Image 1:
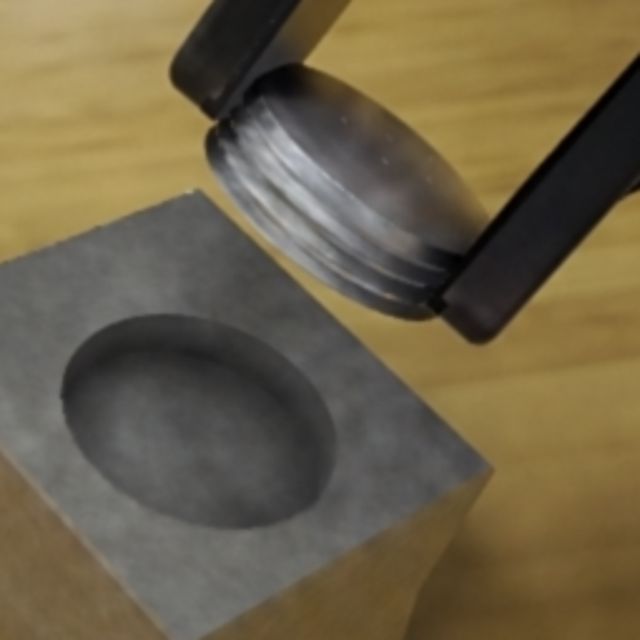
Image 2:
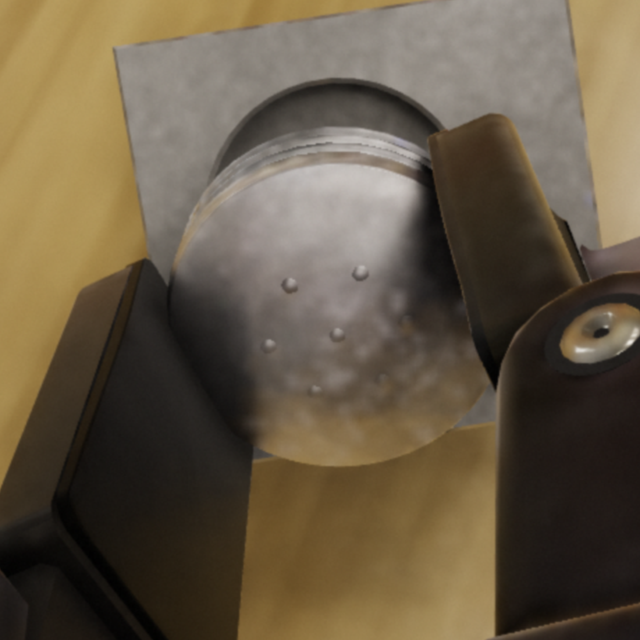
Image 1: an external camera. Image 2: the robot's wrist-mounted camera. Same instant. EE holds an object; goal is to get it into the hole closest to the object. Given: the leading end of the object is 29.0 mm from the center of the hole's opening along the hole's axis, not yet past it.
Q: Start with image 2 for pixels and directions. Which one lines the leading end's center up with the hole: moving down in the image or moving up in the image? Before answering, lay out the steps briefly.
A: Leading end at [339, 282], hole at [340, 217]
Gap along the axis ≈ 29.0 mm
Pushed straight in, it lands at [338, 264]
Its miss has a component of 47.0 px down in the image
Scale that way ≈ 8.38 px/mm
Offset = 47.0 / 8.38 = 5.6 mm
=> Up
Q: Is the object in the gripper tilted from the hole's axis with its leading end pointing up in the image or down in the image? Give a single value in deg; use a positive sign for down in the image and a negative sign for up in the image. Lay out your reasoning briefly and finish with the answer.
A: Leading end at [339, 282]
10 mm back along its center line: [338, 331]
If it were straight, that would be at [340, 291]
The difference has a component of 40.1 px down in the image
At about 11.57 px/mm, that's 40.1 / 11.57 = 3.5 mm
Its tail end leans asin(3.5 / 10) = 20° that way, so its leading end points up in the image
=> -20
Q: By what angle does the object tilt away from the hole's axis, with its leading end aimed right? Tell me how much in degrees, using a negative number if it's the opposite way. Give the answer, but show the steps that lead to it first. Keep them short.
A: Leading end at [339, 282]
10 mm back along its center line: [338, 331]
If it were straight, that would be at [340, 291]
The difference has a component of 2.0 px left
At about 11.64 px/mm, that's 2.0 / 11.64 = 0.2 mm
Its tail end leans asin(0.2 / 10) = 1° that way, so its leading end points right
=> 1
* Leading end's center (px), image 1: [326, 218]
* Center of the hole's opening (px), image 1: [201, 416]
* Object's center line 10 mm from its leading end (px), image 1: [386, 143]
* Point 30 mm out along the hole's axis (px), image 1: [286, 219]
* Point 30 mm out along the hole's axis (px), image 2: [342, 223]
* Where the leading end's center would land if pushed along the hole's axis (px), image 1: [241, 405]
